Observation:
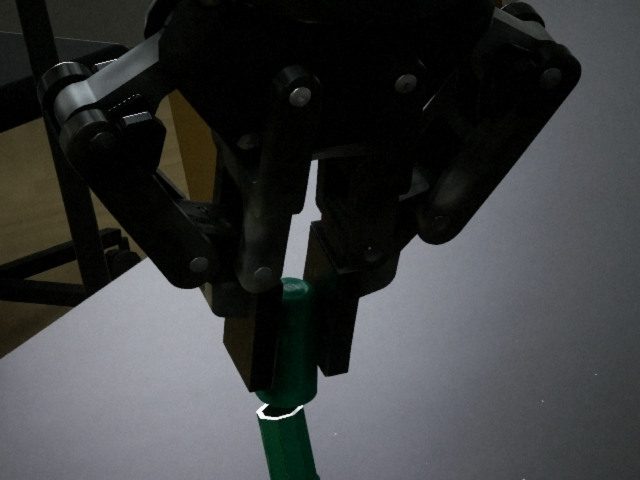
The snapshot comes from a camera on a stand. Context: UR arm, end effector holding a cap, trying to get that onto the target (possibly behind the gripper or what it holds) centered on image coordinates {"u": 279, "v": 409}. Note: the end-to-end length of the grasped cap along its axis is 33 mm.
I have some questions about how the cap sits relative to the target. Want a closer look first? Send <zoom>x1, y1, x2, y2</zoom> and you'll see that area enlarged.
<zoom>140, 250, 360, 470</zoom>
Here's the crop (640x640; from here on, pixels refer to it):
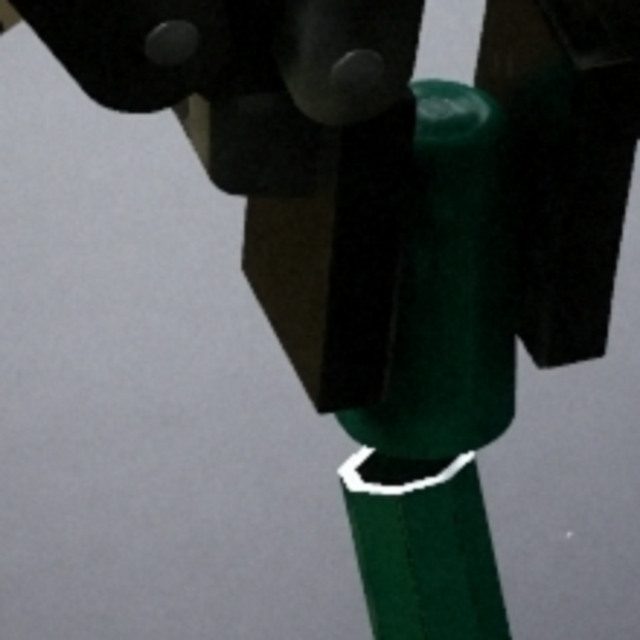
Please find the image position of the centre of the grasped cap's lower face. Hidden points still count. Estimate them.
(422, 406)
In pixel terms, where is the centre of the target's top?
(406, 462)
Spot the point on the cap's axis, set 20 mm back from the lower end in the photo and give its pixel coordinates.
(429, 230)
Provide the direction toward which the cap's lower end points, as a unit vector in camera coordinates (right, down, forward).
[-0.04, 0.85, 0.53]
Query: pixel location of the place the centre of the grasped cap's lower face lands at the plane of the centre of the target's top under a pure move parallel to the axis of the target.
(432, 455)
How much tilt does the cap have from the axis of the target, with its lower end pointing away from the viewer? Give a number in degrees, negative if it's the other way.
+13
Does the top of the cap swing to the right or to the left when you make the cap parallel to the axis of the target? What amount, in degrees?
11° left
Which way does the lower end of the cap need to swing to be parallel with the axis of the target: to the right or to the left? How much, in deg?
11° right
